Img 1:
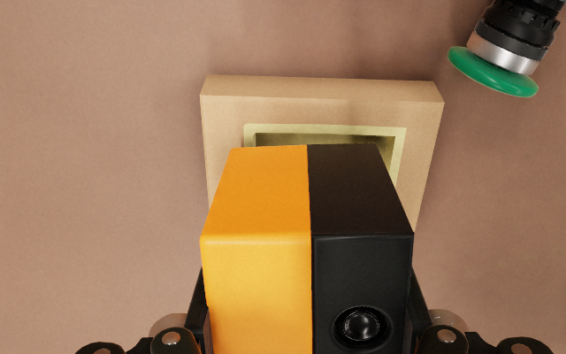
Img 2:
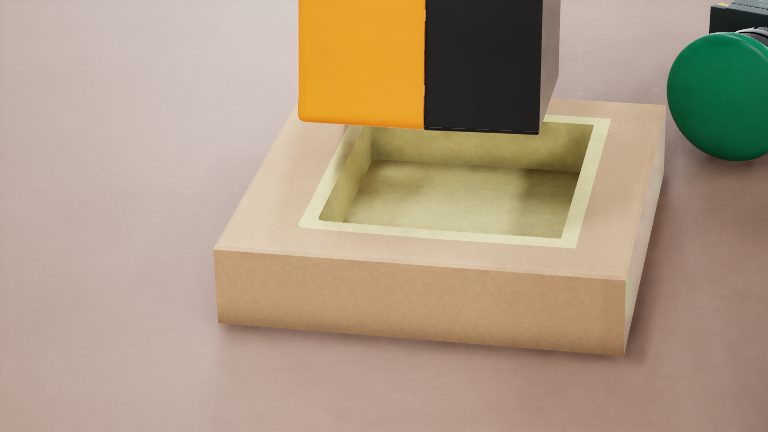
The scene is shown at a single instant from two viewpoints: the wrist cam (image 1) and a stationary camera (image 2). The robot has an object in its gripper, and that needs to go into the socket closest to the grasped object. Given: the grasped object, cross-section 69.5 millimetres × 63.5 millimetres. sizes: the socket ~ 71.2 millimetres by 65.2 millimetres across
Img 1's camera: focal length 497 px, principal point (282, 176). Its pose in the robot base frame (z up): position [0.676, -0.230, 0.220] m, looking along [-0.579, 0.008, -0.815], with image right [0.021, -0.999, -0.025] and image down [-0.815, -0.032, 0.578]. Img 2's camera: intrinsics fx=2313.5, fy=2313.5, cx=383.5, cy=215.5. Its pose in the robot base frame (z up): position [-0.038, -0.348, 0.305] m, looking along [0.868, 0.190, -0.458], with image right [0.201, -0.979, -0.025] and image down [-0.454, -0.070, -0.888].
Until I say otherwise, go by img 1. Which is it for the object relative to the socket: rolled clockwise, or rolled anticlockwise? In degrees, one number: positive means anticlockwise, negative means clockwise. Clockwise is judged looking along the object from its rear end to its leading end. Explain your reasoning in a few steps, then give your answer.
Across its leading end, its midline runs from (236, 214) to (372, 212)
Matched to the socket, that would run from (236, 211) to (372, 216)
So it's rolled about 3° anticlockwise
=> 3

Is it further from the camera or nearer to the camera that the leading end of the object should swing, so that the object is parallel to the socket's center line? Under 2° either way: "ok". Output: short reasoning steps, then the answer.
If it were straight, the object would be seen about 40° from end-on
It's seen about 28° from end-on
Its rear end leans 40 - 28 = 12° nearer to the camera, so its leading end points further from the camera
=> nearer

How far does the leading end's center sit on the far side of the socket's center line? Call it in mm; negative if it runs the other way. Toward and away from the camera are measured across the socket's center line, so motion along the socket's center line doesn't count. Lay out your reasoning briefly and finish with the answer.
Img 1: leading end at (304, 213), socket at (319, 195)
Img 2: leading end at (434, 101), socket at (460, 171)
Let g be the gap along the axis, d the offset away from img 1's camera, and s the offset to the right in img 1
s ≈ -7.5 mm
In img 1 it looks 8.1 mm out along the axis: 0.61 g + 0.79 d + 0.02 s = 8.1
In img 2 it looks 19.1 mm out along the axis: 0.9 g - 0.44 d - 0.04 s = 19.1
Solving: g = 18.9 mm, d = -4.1 mm
=> -4.1

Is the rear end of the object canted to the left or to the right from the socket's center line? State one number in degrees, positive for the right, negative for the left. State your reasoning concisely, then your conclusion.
Leading end at (304, 213)
50 mm back along its center line: (305, 276)
If it were straight, that would be at (305, 297)
The difference has a component of 1.3 px to the right
At about 2.65 px/mm, that's 1.3 / 2.65 = 0.5 mm
Its rear end leans asin(0.5 / 50) = 1° that way, so its leading end points to the left
=> 1
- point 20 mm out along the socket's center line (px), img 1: (320, 221)
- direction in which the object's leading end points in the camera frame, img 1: [0.03, -0.40, 0.91]
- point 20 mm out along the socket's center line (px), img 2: (459, 105)
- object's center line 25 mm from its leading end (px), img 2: (435, 11)
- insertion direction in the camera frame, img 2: [0.03, 0.89, 0.46]
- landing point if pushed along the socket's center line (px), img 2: (435, 163)
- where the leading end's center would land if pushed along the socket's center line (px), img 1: (303, 189)

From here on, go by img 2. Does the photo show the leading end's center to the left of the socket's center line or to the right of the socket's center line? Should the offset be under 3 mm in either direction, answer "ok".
left

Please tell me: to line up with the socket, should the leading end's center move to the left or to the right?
right
